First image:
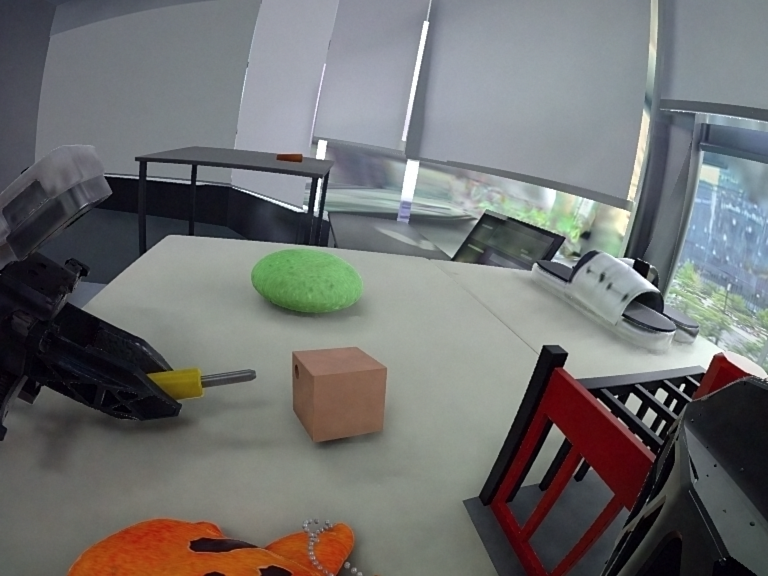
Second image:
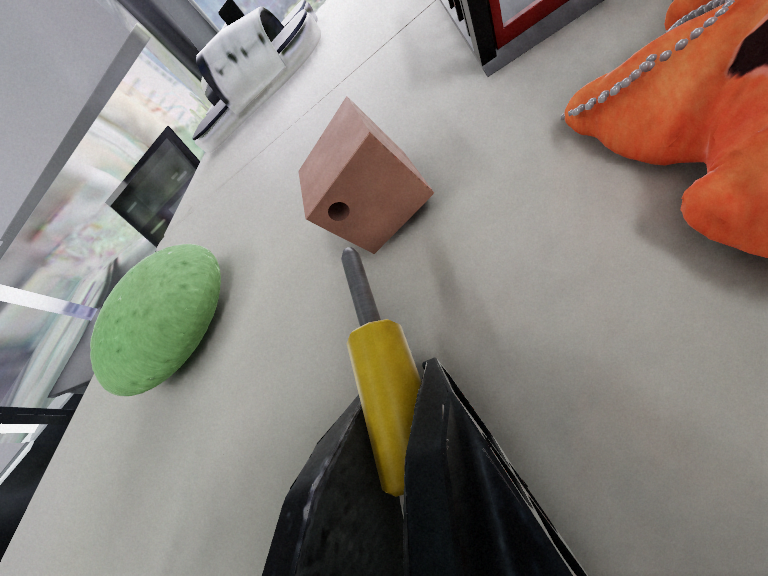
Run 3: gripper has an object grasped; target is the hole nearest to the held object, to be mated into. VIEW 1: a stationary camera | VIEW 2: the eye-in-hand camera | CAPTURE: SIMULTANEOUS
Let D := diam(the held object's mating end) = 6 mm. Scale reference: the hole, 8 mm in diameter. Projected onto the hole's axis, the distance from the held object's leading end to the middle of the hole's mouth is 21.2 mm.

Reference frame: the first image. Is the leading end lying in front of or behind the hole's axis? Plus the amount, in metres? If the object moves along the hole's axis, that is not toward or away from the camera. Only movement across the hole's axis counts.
0.0003 m behind
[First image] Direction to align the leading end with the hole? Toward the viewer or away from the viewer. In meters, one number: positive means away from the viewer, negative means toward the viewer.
-0.0003
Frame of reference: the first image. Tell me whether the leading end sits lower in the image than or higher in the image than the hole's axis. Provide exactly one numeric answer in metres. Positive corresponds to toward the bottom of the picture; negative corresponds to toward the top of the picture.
-0.0005
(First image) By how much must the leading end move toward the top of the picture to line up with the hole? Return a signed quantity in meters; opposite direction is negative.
-0.0005
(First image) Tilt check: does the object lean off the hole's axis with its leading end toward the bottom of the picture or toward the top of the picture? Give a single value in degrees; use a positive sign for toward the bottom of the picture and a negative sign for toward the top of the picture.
-4.8
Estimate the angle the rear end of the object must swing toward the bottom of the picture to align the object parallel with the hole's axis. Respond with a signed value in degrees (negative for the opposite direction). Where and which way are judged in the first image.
-4.8
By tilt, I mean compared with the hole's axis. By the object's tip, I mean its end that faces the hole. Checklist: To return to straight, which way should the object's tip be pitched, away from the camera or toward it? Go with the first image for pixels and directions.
The tip should be pitched 7.6° away from the camera.
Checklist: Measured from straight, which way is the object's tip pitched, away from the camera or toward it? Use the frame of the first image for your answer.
The tip is pitched 7.6° toward the camera.
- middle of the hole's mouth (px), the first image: (296,371)
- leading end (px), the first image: (255,374)
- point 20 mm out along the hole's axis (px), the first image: (258,374)
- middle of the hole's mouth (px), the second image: (338,211)
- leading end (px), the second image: (348,250)
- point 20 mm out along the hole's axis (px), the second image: (349,247)
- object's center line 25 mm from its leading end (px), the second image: (369,320)
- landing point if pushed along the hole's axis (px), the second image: (337,212)
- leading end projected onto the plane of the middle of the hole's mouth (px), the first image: (296,371)
